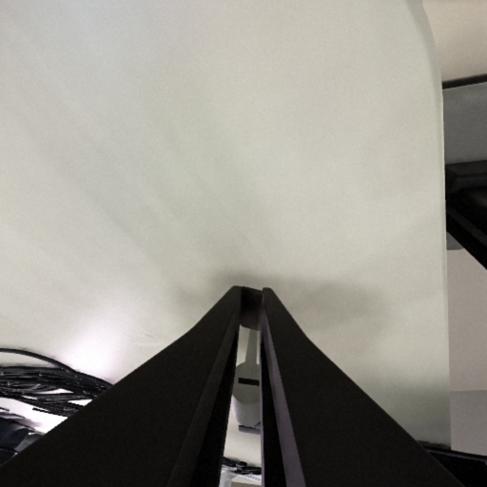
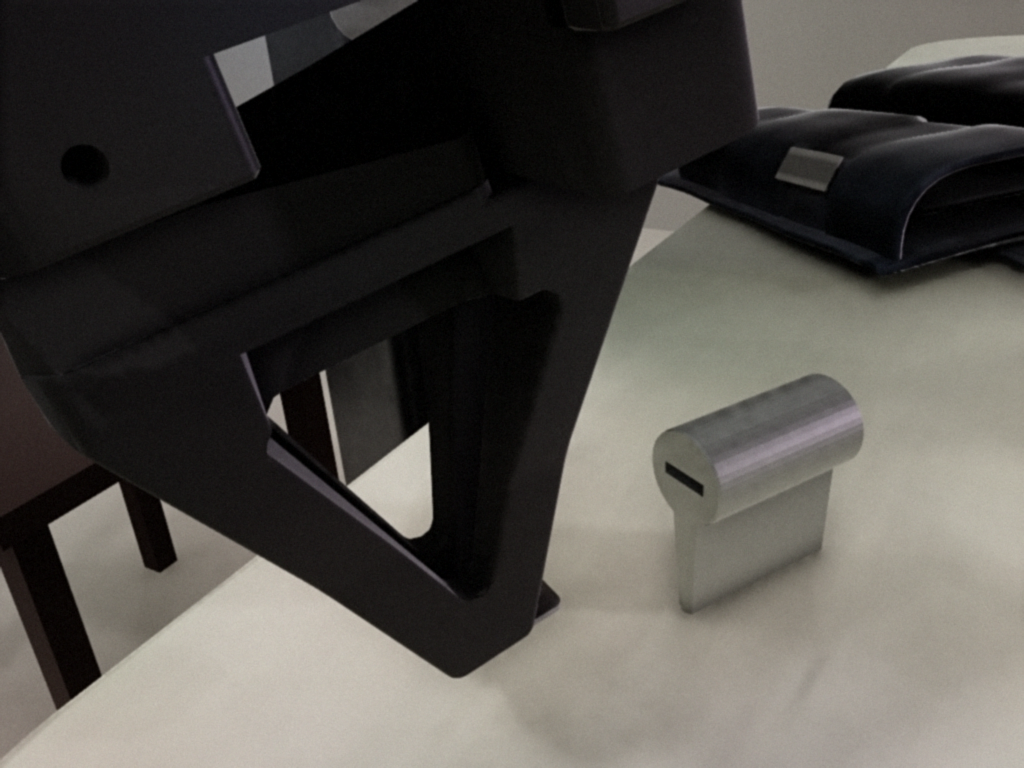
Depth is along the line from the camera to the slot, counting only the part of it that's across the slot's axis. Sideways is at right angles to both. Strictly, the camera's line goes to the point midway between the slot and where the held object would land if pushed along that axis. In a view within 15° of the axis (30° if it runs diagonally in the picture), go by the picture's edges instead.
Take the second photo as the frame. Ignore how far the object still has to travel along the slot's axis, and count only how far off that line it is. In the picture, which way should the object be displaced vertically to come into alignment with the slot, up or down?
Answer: Up
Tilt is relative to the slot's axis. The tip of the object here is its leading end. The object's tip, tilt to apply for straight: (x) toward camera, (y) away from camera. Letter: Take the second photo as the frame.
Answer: y
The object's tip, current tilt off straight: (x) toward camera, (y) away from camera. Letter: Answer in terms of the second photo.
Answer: x
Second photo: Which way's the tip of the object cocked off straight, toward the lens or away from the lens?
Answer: Toward
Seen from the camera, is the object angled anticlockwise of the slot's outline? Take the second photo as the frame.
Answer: No
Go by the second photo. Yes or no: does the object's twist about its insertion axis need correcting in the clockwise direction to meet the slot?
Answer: No
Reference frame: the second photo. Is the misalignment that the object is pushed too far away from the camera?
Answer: Yes
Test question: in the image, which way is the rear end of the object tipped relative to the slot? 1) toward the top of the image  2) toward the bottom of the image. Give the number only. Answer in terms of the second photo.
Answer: 2
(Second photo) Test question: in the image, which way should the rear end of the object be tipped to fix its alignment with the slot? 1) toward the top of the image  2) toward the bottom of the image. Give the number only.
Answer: 1
